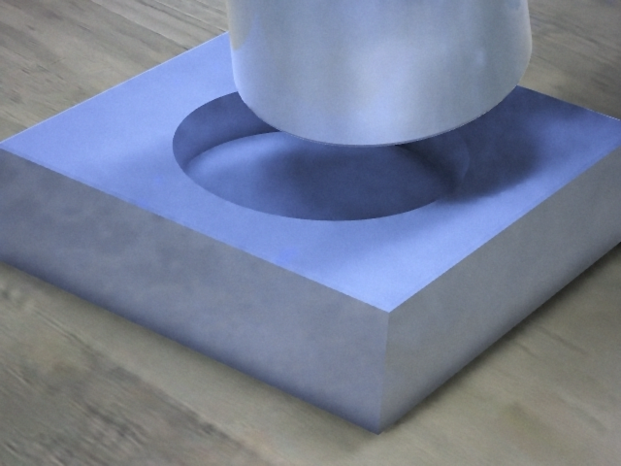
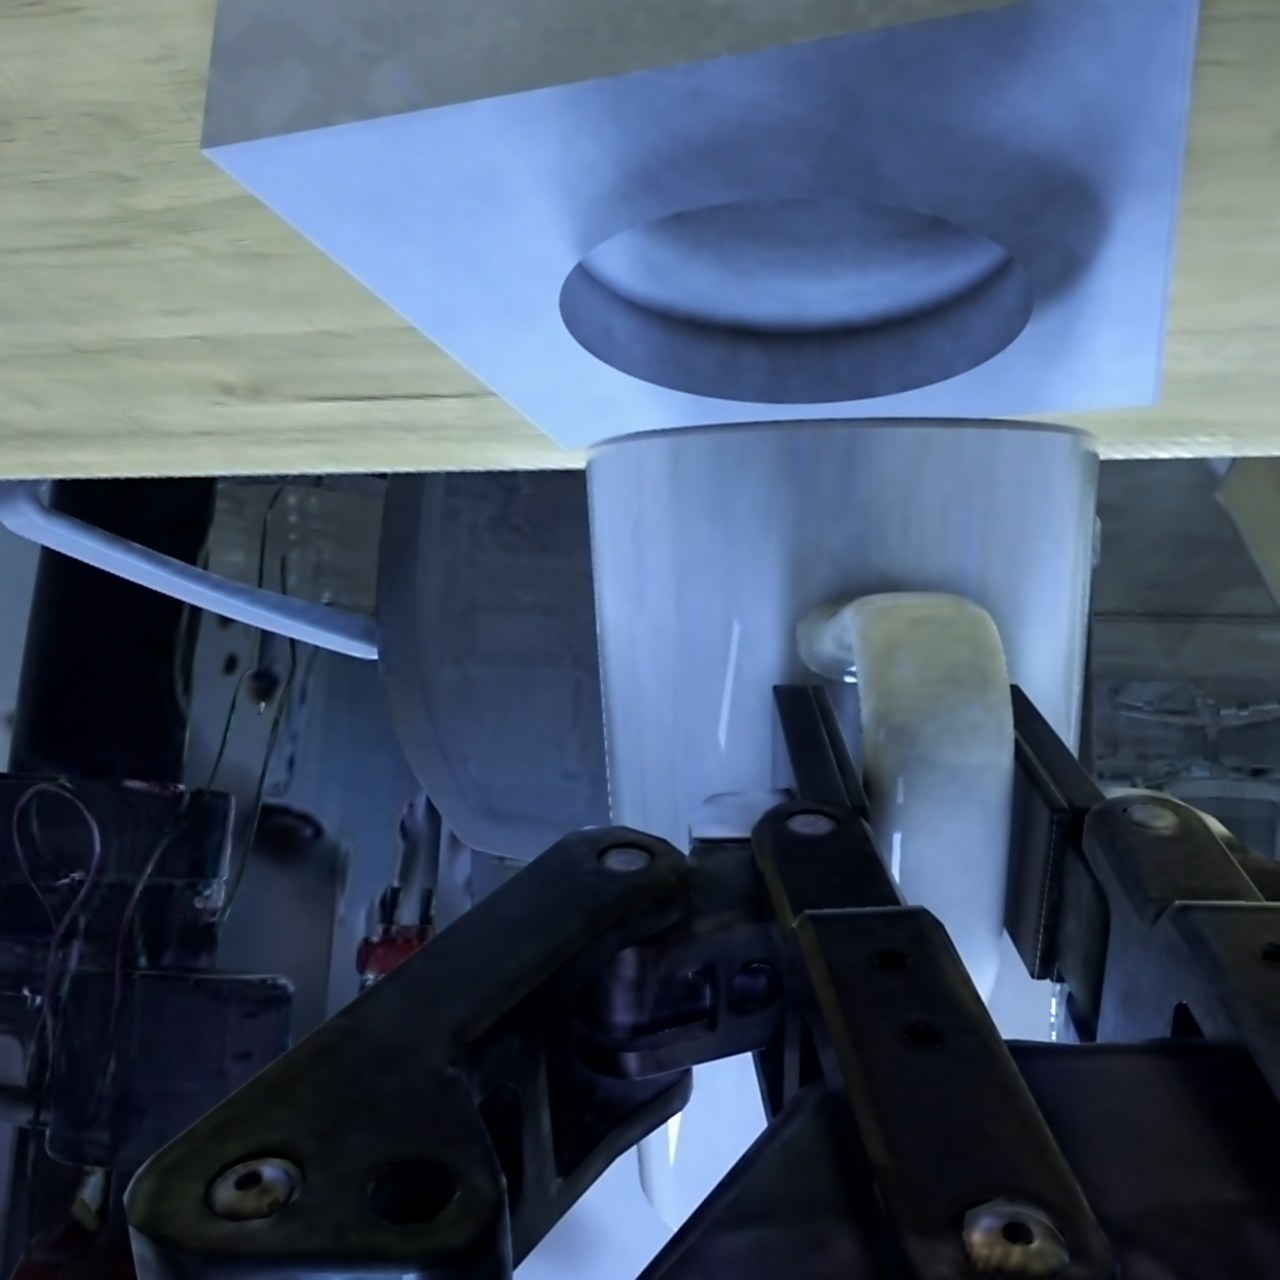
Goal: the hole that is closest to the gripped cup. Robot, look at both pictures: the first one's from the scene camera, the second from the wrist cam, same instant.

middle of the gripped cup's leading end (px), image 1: (382, 56)
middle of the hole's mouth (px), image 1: (321, 147)
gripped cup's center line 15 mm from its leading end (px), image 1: (377, 11)
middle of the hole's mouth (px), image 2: (791, 319)
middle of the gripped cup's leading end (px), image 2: (835, 442)
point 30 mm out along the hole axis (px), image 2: (787, 477)
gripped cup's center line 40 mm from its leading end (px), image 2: (835, 679)
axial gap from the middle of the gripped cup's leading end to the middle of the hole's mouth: 28.1 mm
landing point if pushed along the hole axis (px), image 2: (838, 285)
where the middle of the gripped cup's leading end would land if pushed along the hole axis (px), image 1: (374, 145)

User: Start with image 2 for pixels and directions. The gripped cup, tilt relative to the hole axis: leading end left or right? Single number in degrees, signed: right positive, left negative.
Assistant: -1

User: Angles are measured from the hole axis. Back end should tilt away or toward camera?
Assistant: toward

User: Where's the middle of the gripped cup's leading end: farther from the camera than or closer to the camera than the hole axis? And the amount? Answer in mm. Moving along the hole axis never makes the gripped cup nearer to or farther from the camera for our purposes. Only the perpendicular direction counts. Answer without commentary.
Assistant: closer, 13.6 mm

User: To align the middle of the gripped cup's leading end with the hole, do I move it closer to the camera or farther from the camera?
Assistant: farther
